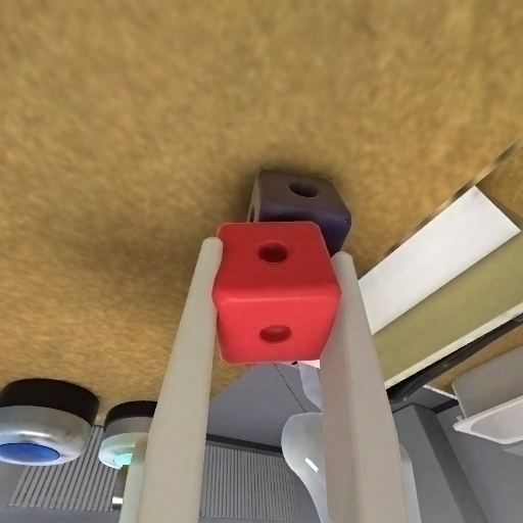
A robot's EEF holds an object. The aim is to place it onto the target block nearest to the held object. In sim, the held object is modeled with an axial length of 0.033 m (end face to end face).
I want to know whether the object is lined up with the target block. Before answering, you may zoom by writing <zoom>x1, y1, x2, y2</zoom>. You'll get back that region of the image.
<zoom>90, 70, 380, 360</zoom>
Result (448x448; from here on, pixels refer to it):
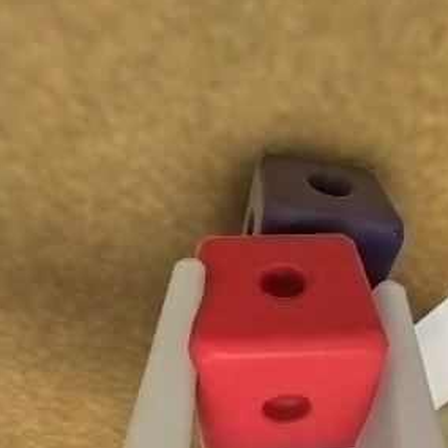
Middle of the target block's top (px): (321, 280)
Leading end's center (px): (273, 289)
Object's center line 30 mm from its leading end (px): (285, 395)
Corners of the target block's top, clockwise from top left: (269, 211), (410, 232), (362, 334), (243, 322)
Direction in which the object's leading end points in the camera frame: [-0.06, -0.66, 0.75]
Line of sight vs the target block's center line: 40.0°
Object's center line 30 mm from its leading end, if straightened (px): (286, 393)
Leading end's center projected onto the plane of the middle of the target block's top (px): (272, 280)
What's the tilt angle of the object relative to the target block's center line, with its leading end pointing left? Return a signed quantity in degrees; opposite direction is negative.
-0.4
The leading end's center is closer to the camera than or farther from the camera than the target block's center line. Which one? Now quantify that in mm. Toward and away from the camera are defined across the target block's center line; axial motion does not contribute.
Closer, 3.0 mm
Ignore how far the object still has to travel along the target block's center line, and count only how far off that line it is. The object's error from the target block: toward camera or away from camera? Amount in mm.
Toward camera, 3.0 mm.
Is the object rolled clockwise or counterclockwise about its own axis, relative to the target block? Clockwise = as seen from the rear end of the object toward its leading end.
Counterclockwise
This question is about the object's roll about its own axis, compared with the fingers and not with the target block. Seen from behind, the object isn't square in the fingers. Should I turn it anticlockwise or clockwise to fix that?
clockwise
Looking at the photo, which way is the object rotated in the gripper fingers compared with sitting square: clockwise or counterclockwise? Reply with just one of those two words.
counterclockwise
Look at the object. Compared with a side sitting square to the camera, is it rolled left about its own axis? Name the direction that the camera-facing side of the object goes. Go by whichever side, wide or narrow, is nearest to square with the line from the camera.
No
